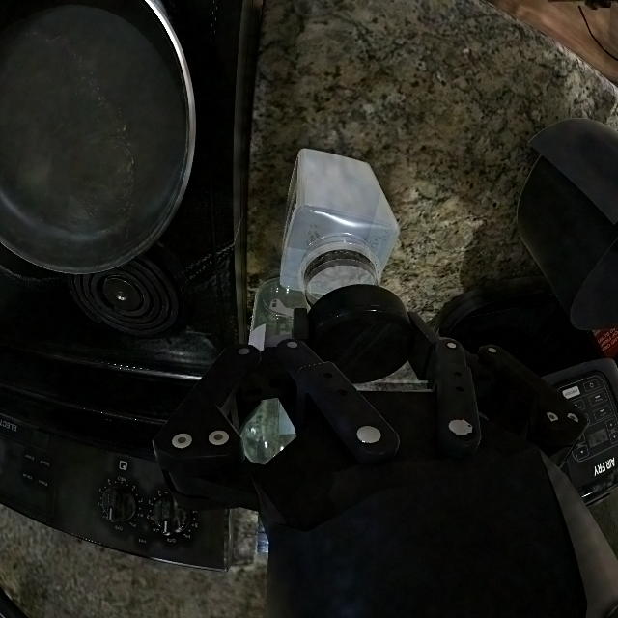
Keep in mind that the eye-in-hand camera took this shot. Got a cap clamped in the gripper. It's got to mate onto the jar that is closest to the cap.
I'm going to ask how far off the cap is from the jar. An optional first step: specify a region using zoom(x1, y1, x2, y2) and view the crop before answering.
zoom(230, 180, 460, 410)
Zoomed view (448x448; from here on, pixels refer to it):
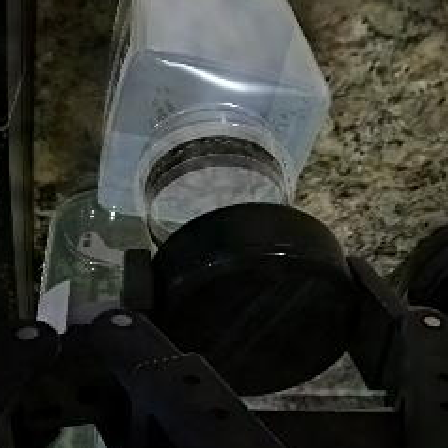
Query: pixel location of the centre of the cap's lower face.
(247, 282)
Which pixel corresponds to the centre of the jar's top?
(219, 221)
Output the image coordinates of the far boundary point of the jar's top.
(226, 271)
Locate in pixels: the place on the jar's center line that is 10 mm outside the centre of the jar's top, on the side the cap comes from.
(221, 244)
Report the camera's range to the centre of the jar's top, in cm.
19.9 cm
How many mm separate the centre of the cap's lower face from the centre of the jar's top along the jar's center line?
34.0 mm
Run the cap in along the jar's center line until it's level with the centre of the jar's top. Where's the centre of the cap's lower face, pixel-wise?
(234, 199)
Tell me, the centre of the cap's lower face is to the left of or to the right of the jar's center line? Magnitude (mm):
Right, 5.8 mm
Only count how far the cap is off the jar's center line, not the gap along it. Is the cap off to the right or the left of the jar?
It's off to the right.
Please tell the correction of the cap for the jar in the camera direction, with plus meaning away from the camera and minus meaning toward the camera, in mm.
+8.7 mm
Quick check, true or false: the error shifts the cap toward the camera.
True
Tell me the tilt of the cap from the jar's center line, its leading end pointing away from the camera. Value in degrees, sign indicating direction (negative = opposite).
+6
